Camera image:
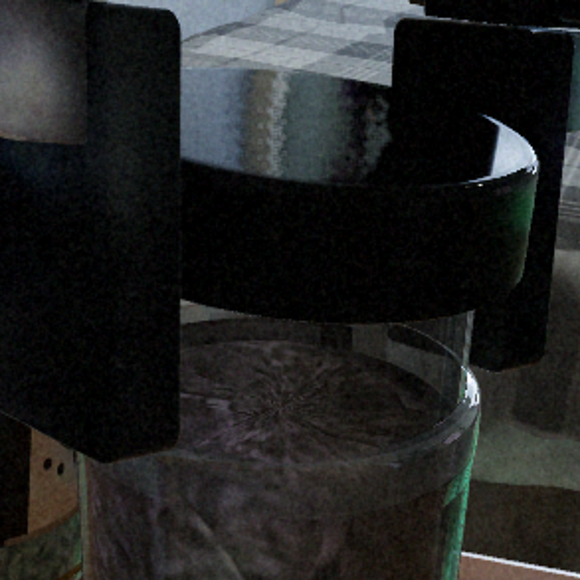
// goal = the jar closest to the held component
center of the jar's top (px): (281, 368)
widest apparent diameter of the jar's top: 411 px
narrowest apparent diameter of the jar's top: 168 px
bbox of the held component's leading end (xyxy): [72, 172, 522, 325]
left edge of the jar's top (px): (71, 358)
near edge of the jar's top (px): (276, 465)
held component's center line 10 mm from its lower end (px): (312, 141)
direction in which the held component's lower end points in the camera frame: [-0.15, 0.87, 0.47]
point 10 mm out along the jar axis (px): (284, 280)
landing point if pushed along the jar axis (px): (299, 371)

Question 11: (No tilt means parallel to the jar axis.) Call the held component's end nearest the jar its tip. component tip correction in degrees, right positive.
2

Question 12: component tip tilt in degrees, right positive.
-2
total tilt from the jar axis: 2 degrees
